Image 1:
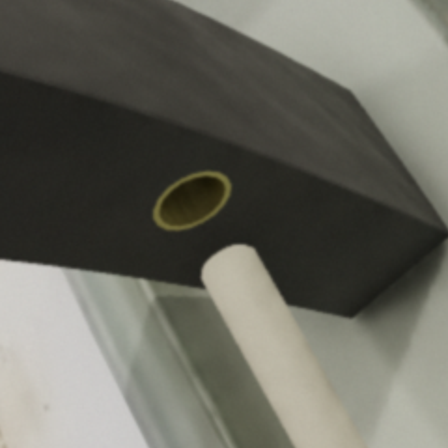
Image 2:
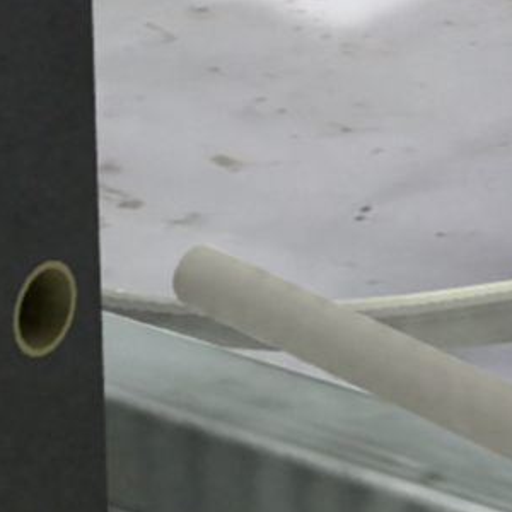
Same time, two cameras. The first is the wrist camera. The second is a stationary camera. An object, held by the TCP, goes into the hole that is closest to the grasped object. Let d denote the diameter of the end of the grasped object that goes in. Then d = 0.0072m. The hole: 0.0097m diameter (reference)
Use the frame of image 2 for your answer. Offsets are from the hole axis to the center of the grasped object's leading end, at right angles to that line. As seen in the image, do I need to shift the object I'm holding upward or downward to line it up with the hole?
downward
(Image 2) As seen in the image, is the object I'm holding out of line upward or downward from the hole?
upward
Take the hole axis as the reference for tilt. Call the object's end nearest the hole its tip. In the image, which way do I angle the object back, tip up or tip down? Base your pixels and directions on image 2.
Tip down
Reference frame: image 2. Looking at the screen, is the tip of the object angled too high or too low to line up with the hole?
Too high
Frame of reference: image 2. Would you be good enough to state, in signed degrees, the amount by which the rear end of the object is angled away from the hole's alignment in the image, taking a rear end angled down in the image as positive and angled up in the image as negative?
+8°
